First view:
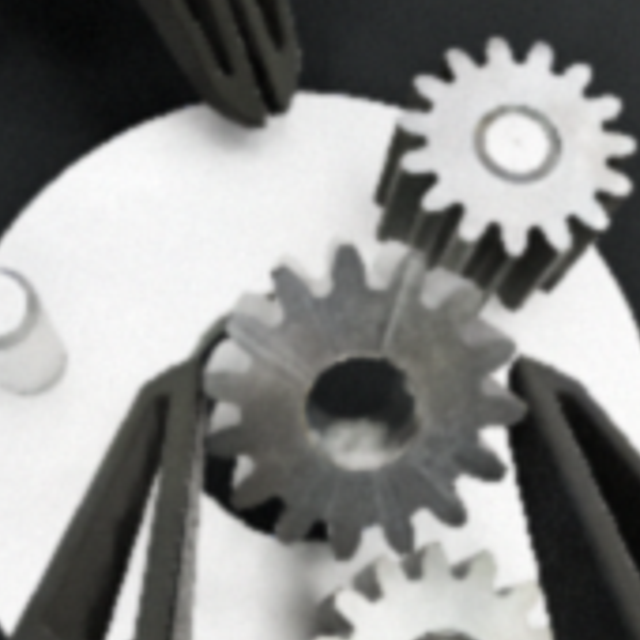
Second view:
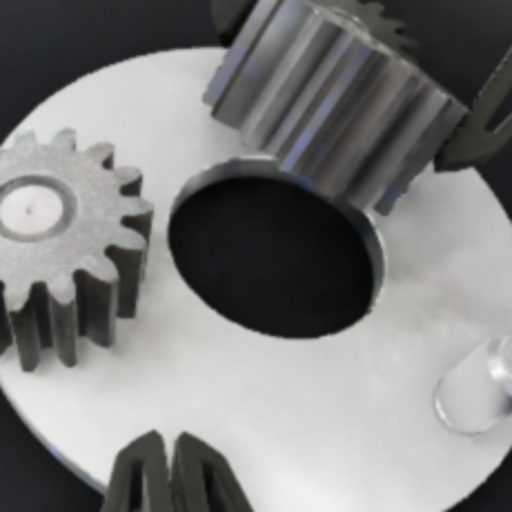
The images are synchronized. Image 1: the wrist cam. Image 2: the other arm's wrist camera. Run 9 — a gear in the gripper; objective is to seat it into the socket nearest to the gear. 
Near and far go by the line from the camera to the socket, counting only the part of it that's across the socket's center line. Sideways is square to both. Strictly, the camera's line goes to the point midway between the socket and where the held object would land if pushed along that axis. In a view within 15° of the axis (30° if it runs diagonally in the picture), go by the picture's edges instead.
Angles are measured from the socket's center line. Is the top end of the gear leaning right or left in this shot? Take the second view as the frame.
Right.

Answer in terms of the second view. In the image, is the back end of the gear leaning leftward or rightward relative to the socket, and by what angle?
Rightward, 10.2°

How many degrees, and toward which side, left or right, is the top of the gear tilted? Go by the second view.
10.2 degrees, right

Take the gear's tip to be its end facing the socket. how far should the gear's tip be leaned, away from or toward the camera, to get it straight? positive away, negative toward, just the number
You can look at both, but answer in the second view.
+29.7°

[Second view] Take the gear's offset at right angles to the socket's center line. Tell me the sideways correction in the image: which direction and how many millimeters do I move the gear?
Right, 4 mm

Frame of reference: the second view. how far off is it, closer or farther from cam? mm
farther, 3 mm

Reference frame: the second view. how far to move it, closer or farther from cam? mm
closer, 3 mm

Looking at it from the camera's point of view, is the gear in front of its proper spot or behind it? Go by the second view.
behind
